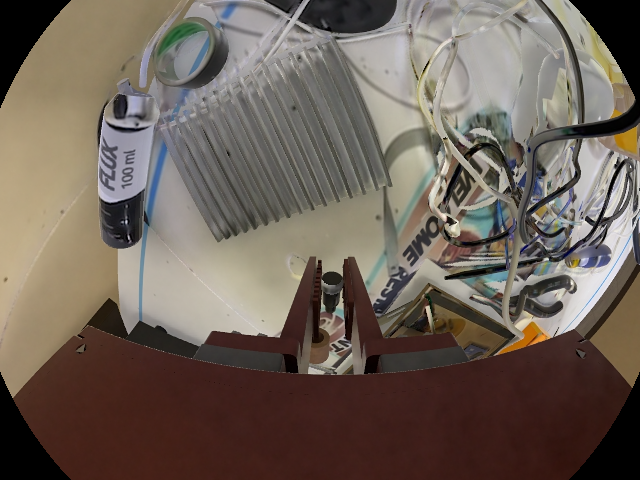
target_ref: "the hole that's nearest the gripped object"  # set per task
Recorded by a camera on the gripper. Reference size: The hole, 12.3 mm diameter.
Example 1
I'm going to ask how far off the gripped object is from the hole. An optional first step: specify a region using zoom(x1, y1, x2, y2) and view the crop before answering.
zoom(260, 230, 410, 380)
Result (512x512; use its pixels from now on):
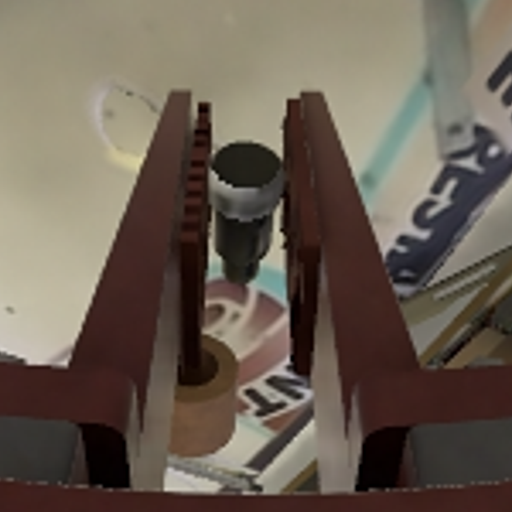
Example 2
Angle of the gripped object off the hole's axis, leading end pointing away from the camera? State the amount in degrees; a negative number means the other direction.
10
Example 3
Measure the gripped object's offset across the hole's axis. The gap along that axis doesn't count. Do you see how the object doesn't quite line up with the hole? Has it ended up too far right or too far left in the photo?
It's ended up too far right.
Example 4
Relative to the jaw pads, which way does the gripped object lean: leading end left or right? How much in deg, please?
2° left
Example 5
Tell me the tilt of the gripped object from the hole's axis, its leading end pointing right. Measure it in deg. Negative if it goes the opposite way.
0
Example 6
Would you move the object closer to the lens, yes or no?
No
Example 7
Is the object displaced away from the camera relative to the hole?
No
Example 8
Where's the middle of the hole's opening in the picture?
[191, 366]
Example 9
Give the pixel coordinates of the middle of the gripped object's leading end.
[240, 269]
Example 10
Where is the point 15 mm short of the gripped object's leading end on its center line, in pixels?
[243, 216]
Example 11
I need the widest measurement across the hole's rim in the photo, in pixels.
55
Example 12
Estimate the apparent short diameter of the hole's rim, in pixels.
41
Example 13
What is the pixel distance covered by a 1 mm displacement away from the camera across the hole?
3.3
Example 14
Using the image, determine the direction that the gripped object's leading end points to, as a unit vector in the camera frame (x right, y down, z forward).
[0.00, 0.80, 0.60]
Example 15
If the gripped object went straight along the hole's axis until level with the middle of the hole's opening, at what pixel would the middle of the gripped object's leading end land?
[233, 406]
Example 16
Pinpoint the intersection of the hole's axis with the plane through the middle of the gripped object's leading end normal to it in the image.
[191, 229]
